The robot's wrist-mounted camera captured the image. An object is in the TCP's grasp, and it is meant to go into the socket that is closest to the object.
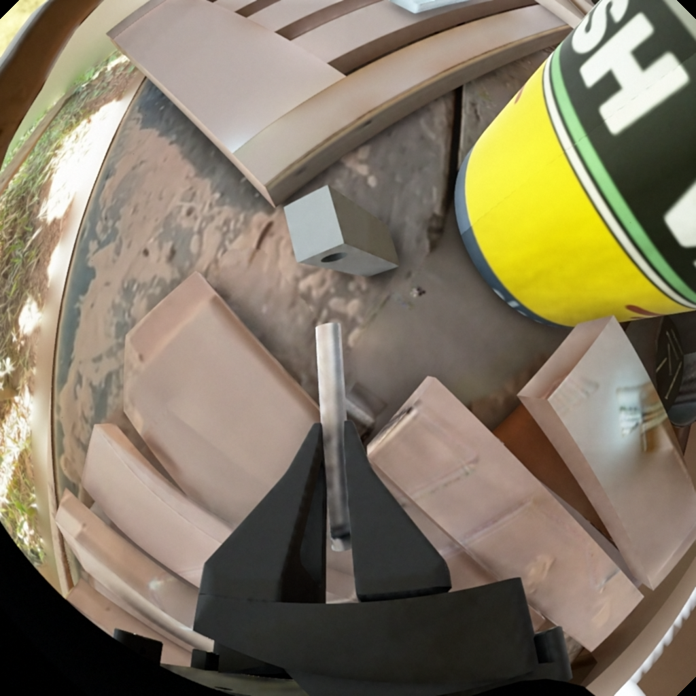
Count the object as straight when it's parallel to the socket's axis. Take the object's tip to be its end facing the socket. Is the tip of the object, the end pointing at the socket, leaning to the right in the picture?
Yes
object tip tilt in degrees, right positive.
10
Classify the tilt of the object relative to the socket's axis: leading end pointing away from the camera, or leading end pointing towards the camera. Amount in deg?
Away, 12°
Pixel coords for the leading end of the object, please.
(328, 324)
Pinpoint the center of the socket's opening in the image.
(334, 257)
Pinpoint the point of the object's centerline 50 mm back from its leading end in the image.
(336, 444)
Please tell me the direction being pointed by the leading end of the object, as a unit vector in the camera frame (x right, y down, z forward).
[-0.07, -0.98, 0.20]
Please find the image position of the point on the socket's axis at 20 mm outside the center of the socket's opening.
(345, 301)
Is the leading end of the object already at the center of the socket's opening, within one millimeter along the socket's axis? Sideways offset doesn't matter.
No
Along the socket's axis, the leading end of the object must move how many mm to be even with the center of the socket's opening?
27 mm
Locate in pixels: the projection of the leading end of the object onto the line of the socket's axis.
(350, 318)
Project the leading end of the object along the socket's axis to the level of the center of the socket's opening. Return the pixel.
(312, 264)
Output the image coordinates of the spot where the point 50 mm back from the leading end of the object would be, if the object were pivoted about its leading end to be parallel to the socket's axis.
(357, 437)
